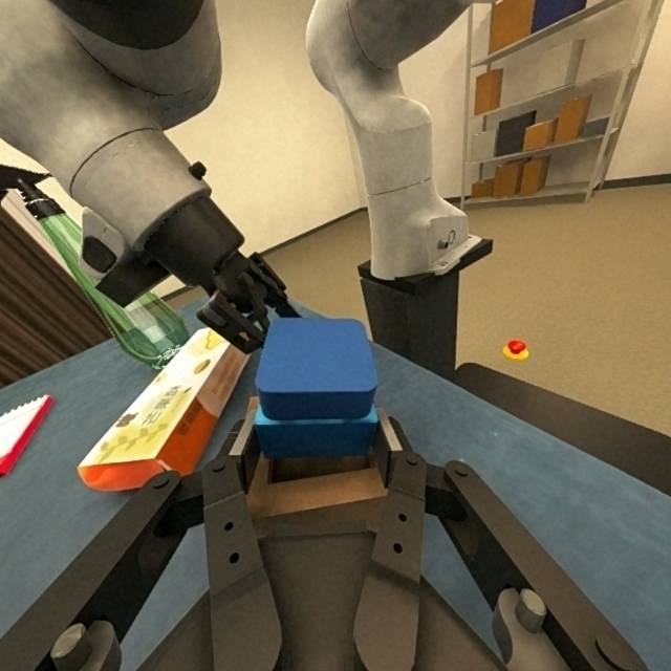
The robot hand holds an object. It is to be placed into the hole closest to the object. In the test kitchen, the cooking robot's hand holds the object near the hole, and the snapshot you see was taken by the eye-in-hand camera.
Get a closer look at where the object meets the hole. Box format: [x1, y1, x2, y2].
[170, 300, 460, 590]
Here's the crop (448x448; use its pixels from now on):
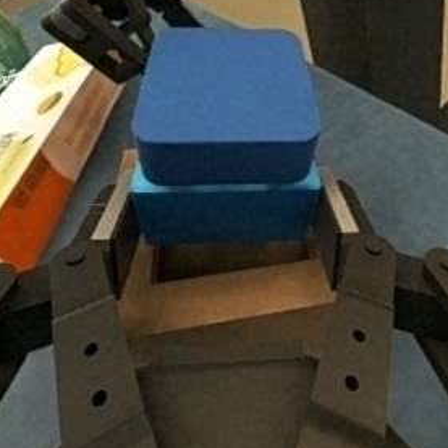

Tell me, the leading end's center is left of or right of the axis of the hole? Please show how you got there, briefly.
Leading end at [227, 171], hole at [230, 205]
Gap along the axis ≈ 13.5 mm
Pushed straight in, it lands at [228, 194]
Its miss has a component of 2.6 px left
Scale that way ≈ 2.17 px/mm
Offset = 2.6 / 2.17 = 1.2 mm
Answer: Left

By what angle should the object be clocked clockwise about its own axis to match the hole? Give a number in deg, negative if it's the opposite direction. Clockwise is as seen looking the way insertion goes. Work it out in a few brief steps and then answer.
Across its leading end, its midline runs from [157, 172] to [296, 170]
Matched to the hole, that would run from [156, 179] to [294, 163]
So it's rolled about 6° clockwise
Answer: -6

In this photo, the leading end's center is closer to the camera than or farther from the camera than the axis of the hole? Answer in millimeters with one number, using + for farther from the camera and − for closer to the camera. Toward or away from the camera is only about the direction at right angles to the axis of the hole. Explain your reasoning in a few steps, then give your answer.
Leading end at [227, 171], hole at [230, 205]
Gap along the axis ≈ 13.5 mm
Pushed straight in, it lands at [228, 194]
Its miss has a component of 10.5 px farther from the camera
Scale that way ≈ 1.58 px/mm
Offset = 10.5 / 1.58 = 6.6 mm
Answer: 6.6

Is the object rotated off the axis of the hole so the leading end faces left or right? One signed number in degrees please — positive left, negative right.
1

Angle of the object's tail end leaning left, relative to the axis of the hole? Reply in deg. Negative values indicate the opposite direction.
-1

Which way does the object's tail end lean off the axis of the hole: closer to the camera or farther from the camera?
Closer

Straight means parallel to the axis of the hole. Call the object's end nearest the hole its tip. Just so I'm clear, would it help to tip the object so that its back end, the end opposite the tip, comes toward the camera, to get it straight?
No
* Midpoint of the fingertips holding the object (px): [228, 190]
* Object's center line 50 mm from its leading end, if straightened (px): [225, 71]
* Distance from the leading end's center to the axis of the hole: 6.8 mm
